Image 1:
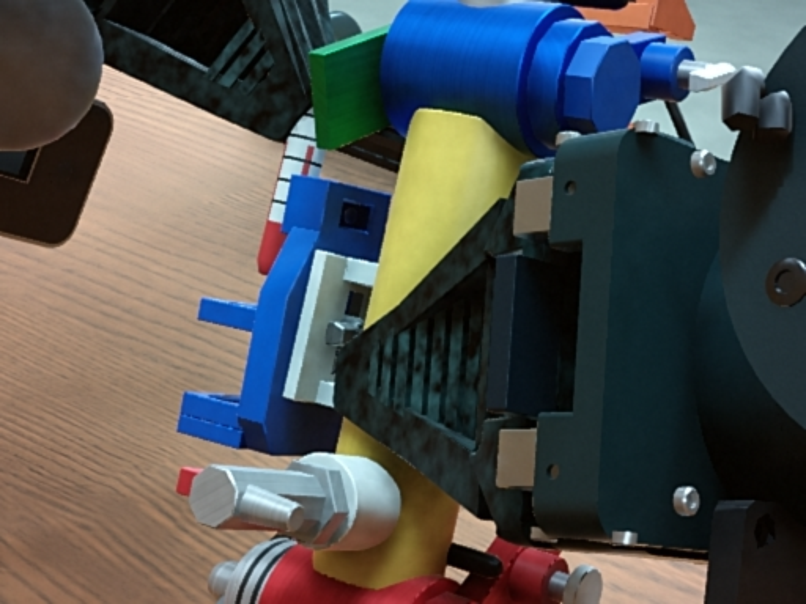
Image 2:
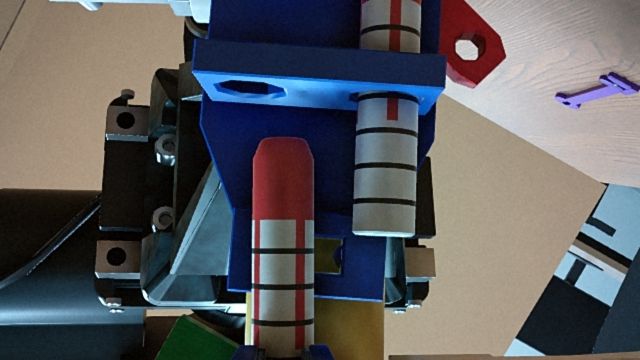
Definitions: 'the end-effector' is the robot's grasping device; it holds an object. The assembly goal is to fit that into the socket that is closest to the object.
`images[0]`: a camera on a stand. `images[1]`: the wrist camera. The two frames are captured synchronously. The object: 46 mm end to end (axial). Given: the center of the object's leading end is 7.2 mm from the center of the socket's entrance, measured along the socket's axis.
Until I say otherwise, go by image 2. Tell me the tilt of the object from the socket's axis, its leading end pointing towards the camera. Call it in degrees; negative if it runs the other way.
0.8

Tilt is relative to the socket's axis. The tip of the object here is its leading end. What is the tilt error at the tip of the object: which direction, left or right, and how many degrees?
Left, 3.2°
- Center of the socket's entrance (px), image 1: (249, 306)
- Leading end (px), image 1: (273, 277)
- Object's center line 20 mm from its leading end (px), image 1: (295, 189)
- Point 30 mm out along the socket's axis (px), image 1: (276, 172)
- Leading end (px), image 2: (283, 139)
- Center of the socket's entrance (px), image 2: (251, 89)
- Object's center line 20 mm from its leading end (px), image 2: (282, 275)
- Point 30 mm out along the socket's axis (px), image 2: (237, 293)
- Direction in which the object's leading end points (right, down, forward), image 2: [0.00, -1.00, 0.09]
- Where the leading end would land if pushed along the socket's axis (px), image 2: (286, 92)
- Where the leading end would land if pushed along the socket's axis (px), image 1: (266, 309)
